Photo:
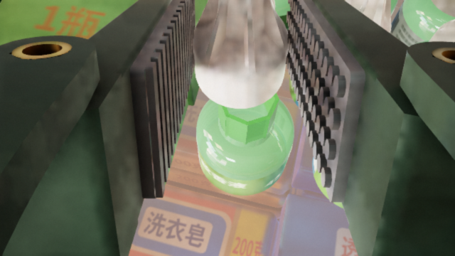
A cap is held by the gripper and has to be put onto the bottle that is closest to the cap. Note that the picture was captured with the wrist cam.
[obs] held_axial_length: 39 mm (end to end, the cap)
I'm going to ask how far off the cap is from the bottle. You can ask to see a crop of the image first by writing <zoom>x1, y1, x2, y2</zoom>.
<zoom>110, 0, 340, 230</zoom>
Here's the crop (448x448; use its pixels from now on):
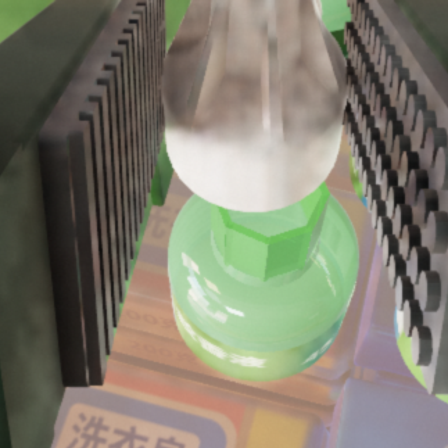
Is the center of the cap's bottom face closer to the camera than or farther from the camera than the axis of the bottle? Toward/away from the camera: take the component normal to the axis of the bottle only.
closer
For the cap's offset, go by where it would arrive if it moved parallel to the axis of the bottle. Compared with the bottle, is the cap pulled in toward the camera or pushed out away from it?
Pulled in
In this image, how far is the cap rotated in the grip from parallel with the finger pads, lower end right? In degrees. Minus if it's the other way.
0
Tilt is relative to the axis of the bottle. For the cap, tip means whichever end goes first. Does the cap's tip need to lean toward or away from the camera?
It needs to lean toward the camera.
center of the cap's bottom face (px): (252, 135)
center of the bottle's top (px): (270, 191)
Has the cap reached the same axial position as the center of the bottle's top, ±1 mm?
no
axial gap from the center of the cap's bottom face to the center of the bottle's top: 2.22 cm
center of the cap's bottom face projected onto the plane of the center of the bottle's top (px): (248, 203)
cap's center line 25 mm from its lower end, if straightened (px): (259, 27)
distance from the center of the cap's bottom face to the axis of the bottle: 0.49 cm
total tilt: 2°
